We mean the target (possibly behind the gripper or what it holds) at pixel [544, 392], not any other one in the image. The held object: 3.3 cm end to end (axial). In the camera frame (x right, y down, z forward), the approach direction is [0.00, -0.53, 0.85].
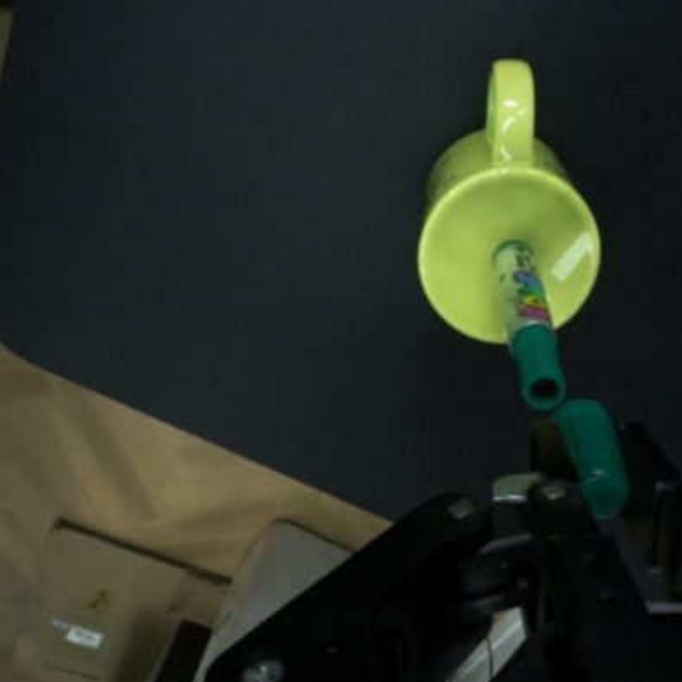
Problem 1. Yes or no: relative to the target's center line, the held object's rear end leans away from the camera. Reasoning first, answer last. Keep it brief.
If it were straight, the held object would be seen about 36° from end-on
It's seen about 32° from end-on
Its rear end leans 36 - 32 = 4° toward the camera, so its leading end points away from the camera
Answer: No
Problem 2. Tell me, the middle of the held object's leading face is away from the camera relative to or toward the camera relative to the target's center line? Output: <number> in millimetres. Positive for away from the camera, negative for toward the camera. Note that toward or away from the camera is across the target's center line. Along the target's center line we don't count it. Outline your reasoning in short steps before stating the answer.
Leading end at [578, 426], target at [544, 392]
Gap along the axis ≈ 17.1 mm
Pushed straight on, it lands at [569, 394]
Its miss has a component of 8.2 px away from the camera
Scale that way ≈ 2.8 px/mm
Offset = 8.2 / 2.8 = 2.9 mm
Answer: 2.9
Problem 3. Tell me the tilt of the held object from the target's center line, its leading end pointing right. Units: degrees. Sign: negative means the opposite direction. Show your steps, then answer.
Leading end at [578, 426]
30 mm back along its center line: [597, 490]
If it were straight, that would be at [599, 497]
The difference has a component of 0.5 px left
At about 4.29 px/mm, that's 0.5 / 4.29 = 0.1 mm
Its rear end leans asin(0.1 / 30) = 0° that way
Answer: 0
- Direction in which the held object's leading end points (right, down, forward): [0.02, -0.47, 0.88]
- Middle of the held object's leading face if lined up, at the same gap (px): [551, 424]
